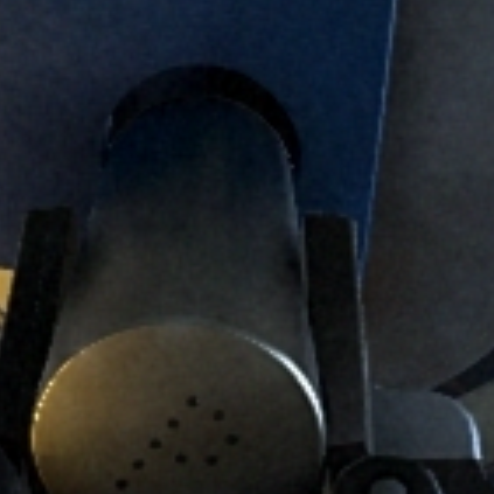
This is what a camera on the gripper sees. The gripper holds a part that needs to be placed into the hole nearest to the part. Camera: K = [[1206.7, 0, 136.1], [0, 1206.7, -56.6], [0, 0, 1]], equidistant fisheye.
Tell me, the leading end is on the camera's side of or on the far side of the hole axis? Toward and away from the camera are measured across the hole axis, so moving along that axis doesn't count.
far side
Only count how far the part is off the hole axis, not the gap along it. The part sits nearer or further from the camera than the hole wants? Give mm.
Further, 2.5 mm.
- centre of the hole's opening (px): [199, 162]
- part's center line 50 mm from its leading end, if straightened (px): [164, 313]
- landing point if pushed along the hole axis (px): [199, 176]
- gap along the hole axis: 4.5 mm
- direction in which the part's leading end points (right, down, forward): [0.07, -0.16, 0.98]
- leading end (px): [197, 184]
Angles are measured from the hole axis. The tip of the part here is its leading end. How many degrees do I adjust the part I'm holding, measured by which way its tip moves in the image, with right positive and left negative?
3°
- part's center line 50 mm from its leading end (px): [187, 318]
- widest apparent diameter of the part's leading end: 192 px
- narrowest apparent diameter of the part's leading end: 177 px
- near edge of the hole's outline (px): [223, 67]
